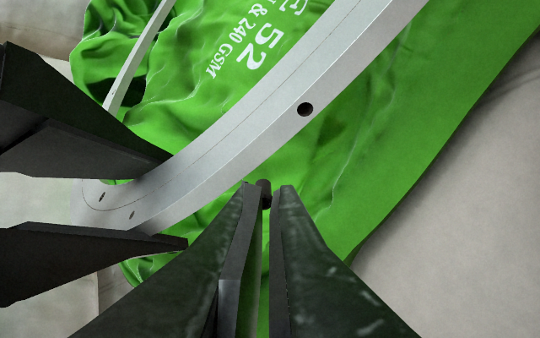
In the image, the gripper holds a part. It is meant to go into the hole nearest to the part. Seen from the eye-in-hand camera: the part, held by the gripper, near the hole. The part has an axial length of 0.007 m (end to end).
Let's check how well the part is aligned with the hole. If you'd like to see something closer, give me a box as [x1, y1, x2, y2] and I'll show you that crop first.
[180, 70, 360, 250]
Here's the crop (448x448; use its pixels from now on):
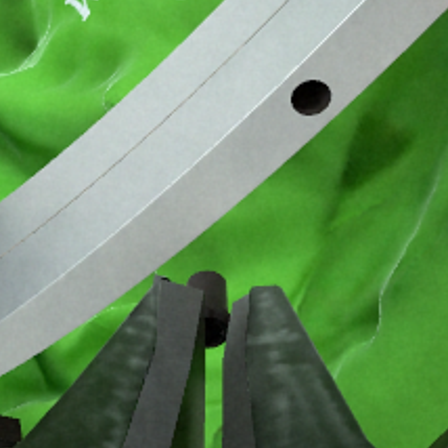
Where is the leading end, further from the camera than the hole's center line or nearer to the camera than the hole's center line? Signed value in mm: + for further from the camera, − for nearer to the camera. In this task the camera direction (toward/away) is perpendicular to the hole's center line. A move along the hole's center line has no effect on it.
9.1
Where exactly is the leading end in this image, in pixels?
x=206, y=286
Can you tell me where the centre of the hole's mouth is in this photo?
x=311, y=97
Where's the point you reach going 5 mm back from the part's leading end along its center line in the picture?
x=207, y=319
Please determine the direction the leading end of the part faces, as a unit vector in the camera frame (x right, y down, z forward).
[-0.03, -0.62, 0.78]
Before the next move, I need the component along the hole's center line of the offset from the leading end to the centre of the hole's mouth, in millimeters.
16.7
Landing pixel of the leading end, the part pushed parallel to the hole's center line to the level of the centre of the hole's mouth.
x=195, y=190
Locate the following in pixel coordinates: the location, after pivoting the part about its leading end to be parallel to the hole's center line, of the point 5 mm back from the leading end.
x=210, y=319
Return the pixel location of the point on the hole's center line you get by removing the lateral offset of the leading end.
x=336, y=188
